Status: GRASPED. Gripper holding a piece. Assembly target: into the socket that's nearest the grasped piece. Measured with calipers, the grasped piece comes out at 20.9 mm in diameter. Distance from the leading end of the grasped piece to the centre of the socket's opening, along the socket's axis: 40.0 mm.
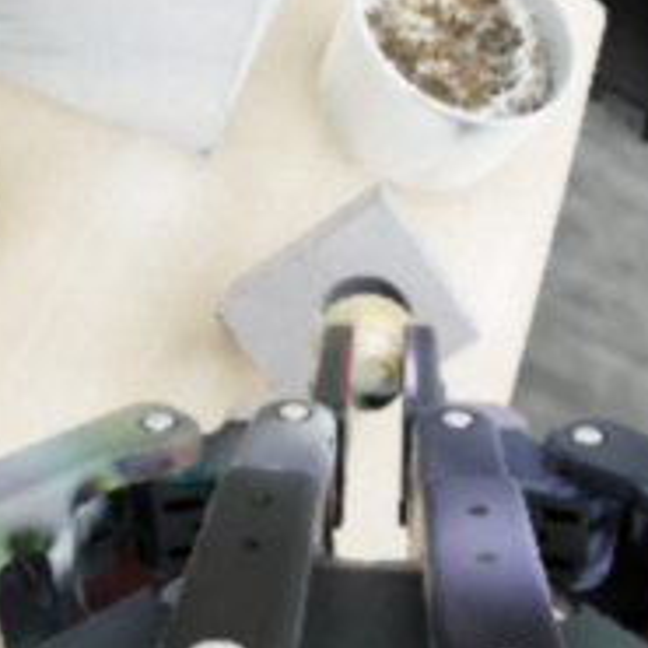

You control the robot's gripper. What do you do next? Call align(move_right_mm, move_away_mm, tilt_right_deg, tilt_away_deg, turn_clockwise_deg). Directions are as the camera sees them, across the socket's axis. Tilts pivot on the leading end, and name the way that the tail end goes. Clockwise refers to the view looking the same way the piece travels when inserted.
align(-0.6, 6.9, 0, 1, 0)
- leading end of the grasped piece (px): [366, 345]
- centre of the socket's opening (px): [364, 322]
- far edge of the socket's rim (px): [362, 368]
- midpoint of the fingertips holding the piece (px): [377, 375]
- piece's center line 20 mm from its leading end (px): [366, 377]
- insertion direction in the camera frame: [-0.11, -0.13, 0.99]
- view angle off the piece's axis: 16°
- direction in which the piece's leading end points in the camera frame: [-0.12, -0.11, 0.99]
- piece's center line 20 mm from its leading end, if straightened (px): [365, 379]
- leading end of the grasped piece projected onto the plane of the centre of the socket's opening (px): [367, 295]
